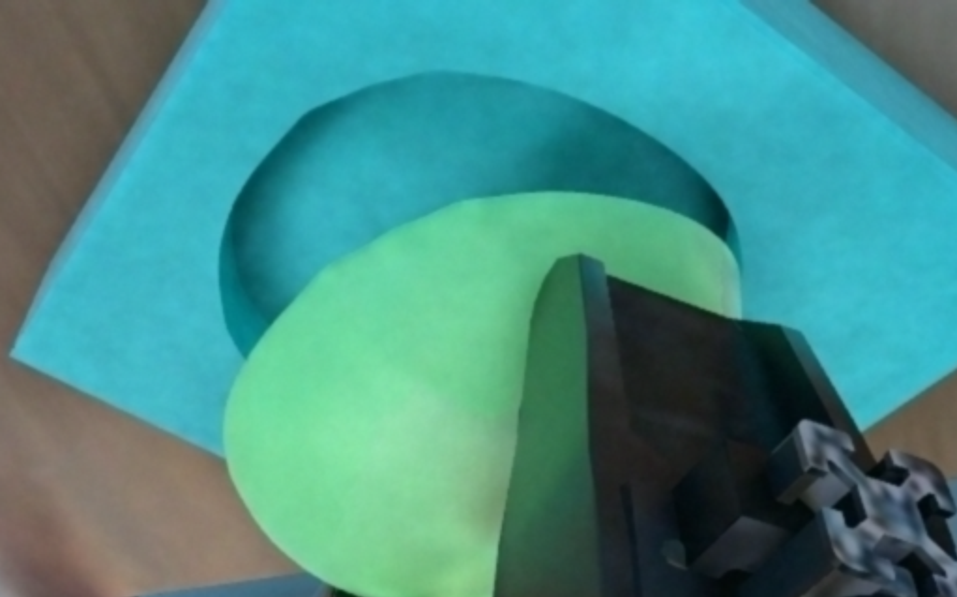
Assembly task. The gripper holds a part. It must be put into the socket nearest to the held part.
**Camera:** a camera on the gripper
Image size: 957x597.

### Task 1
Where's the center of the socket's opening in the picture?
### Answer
[473, 298]
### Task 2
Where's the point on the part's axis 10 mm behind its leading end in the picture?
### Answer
[510, 435]
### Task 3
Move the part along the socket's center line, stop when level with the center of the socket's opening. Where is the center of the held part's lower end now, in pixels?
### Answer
[480, 296]
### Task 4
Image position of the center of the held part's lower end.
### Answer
[480, 370]
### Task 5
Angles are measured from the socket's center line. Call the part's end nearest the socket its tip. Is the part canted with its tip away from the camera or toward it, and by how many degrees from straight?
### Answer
Tip toward the camera, 11°
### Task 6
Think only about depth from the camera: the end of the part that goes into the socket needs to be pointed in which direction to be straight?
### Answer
Away from the camera
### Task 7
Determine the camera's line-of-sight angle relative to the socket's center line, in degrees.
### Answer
40°
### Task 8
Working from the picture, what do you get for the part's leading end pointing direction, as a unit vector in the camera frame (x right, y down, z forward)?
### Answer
[-0.29, -0.76, 0.58]
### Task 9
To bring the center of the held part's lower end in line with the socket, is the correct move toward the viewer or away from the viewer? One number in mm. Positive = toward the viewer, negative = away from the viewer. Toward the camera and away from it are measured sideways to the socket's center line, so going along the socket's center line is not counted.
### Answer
-0.3
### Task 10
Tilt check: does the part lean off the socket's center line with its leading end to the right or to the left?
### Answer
left
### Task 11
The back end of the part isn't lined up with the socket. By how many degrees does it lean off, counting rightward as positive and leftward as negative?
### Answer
+20°
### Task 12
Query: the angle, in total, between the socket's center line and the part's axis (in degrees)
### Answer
23°
